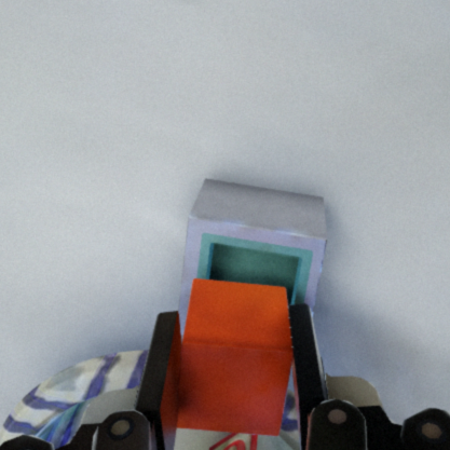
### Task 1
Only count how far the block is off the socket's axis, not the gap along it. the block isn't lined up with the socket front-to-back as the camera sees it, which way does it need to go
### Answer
forward, toward the camera
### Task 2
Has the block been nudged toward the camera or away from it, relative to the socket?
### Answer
Away from it
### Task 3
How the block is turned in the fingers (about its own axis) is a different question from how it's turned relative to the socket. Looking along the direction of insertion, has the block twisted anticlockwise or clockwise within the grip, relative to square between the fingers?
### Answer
clockwise
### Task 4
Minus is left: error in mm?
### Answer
-3.4 mm
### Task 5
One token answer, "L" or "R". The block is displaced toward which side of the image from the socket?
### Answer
L
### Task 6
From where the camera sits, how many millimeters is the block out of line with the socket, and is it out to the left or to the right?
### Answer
3.4 mm, to the left
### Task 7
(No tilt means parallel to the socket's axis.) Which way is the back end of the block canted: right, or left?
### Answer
It's canted right.
